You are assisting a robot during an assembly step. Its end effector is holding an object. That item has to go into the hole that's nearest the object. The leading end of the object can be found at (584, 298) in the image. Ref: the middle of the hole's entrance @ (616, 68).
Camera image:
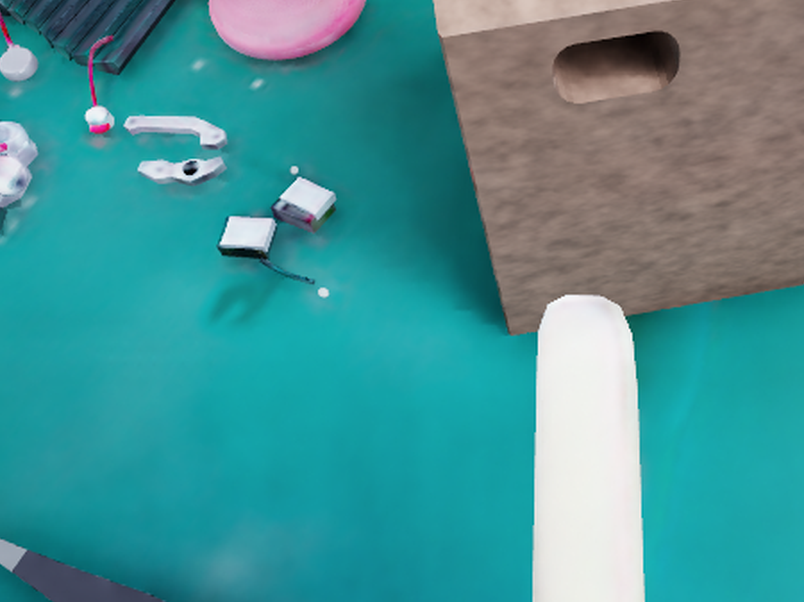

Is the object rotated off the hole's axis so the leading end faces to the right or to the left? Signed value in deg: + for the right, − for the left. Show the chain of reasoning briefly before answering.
Leading end at (584, 298)
20 mm back along its center line: (584, 492)
If it were straight, that would be at (620, 481)
The difference has a component of 39.9 px to the left
At about 10.21 px/mm, that's 39.9 / 10.21 = 3.9 mm
Its back end leans asin(3.9 / 20) = 11° that way, so its leading end points to the right
=> 11
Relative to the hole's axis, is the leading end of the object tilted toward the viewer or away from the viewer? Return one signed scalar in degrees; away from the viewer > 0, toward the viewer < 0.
-9
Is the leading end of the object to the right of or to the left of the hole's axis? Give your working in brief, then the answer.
Leading end at (584, 298), hole at (616, 68)
Gap along the axis ≈ 28.3 mm
Pushed straight in, it lands at (542, 91)
Its miss has a component of 77.1 px to the left
Scale that way ≈ 8.4 px/mm
Offset = 77.1 / 8.4 = 9.2 mm
=> left
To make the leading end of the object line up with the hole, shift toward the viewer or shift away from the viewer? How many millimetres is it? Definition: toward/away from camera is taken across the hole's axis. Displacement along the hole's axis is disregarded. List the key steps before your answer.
Leading end at (584, 298), hole at (616, 68)
Gap along the axis ≈ 28.3 mm
Pushed straight in, it lands at (542, 91)
Its miss has a component of 5.6 px away from the viewer
Scale that way ≈ 5.3 px/mm
Offset = 5.6 / 5.3 = 1.1 mm
=> 1.1 mm toward
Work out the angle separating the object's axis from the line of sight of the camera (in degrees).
74
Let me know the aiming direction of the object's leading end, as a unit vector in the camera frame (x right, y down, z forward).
[0.00, -0.94, 0.34]
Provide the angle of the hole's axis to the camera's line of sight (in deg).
51
